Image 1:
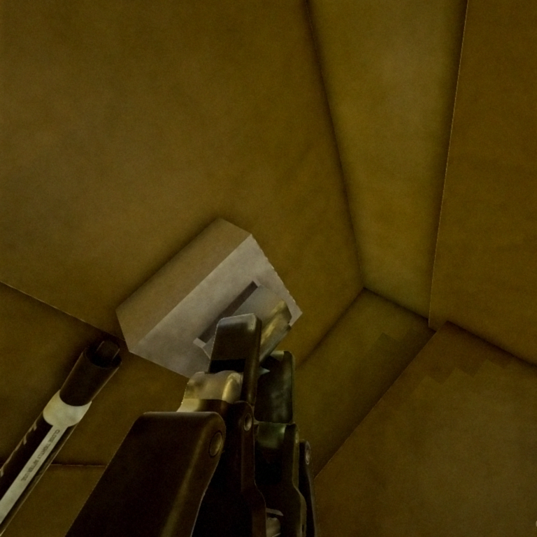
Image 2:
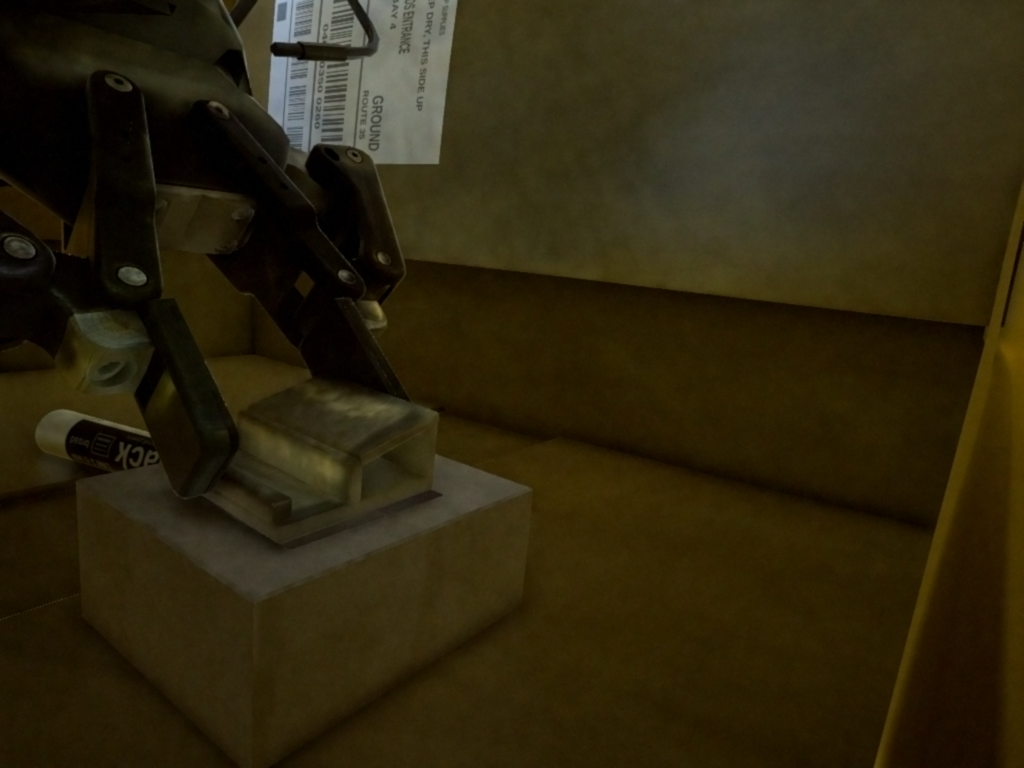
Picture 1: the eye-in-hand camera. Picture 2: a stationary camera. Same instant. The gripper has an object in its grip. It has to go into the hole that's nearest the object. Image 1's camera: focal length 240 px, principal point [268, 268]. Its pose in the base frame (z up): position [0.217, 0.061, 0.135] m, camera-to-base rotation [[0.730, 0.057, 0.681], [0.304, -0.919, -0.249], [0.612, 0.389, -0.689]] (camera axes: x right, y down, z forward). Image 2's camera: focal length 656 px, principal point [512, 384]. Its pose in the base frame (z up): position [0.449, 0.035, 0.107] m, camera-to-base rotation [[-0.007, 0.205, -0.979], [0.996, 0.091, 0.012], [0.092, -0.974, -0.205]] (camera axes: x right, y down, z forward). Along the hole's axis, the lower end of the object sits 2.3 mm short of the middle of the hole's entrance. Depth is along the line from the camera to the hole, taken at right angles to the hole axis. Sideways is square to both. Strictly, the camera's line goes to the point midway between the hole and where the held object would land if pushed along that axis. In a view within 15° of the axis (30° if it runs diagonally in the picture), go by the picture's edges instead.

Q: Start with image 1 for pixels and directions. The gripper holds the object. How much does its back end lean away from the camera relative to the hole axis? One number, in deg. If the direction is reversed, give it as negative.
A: 1
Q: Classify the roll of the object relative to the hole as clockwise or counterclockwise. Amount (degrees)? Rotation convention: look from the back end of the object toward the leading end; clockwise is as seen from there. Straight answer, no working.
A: 0°
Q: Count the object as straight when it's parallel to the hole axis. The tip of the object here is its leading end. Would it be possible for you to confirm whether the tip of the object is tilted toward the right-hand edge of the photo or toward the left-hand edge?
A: It is tilted toward the left-hand edge.
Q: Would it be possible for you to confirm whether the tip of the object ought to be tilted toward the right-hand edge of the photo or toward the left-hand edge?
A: It ought to be tilted toward the right-hand edge.
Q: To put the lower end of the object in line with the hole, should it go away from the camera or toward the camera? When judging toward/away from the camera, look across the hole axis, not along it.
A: Toward
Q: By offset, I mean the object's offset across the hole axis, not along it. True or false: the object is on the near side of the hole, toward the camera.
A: False
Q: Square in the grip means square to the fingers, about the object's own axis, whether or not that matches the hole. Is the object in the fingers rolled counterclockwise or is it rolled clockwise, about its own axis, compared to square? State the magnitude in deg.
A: 0°
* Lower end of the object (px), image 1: [250, 331]
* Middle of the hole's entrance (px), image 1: [245, 327]
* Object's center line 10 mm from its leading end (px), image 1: [261, 341]
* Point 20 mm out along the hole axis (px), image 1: [266, 348]
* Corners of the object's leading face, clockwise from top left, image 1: [260, 283], [286, 318], [241, 372], [200, 347]
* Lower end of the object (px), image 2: [304, 483]
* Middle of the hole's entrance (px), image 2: [313, 489]
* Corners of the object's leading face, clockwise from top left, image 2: [168, 476], [322, 439], [433, 489], [278, 546]
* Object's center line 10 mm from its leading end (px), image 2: [306, 443]
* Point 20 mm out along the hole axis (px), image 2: [316, 408]
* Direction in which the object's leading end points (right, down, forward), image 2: [-0.11, 0.96, 0.24]
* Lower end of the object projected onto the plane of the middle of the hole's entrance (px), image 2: [304, 492]
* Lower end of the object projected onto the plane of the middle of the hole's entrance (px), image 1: [247, 328]
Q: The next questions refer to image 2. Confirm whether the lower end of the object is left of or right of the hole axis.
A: Left
